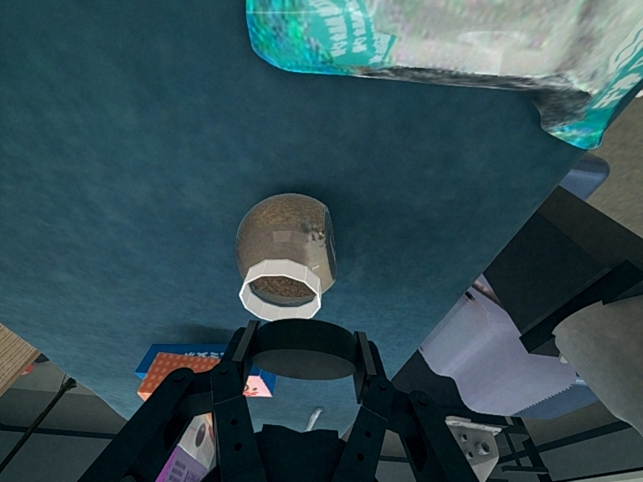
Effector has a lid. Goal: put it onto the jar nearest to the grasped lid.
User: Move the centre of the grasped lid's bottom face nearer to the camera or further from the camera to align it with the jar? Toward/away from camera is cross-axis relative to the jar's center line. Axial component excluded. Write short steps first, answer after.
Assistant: Leading end at (306, 339), jar at (280, 301)
Gap along the axis ≈ 23.0 mm
Pushed straight on, it lands at (309, 309)
Its miss has a component of 4.6 px further from the camera
Scale that way ≈ 0.81 px/mm
Offset = 4.6 / 0.81 = 5.7 mm
So: Nearer

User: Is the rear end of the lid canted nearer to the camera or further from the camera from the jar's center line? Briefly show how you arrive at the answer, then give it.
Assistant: If it were straight, the lid would be seen about 62° from end-on
It's seen about 70° from end-on
Its rear end leans 70 - 62 = 8° further from the camera, so its leading end points nearer to the camera
So: Further

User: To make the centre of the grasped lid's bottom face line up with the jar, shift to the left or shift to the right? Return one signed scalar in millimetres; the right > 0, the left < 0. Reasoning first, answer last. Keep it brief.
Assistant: Leading end at (306, 339), jar at (280, 301)
Gap along the axis ≈ 23.0 mm
Pushed straight on, it lands at (309, 309)
Its miss has a component of 29.8 px to the right
Scale that way ≈ 1.38 px/mm
Offset = 29.8 / 1.38 = 21.6 mm
So: -21.6

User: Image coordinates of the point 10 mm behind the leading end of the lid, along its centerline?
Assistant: (304, 355)

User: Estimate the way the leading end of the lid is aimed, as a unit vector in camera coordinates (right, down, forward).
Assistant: [0.06, -0.74, 0.67]
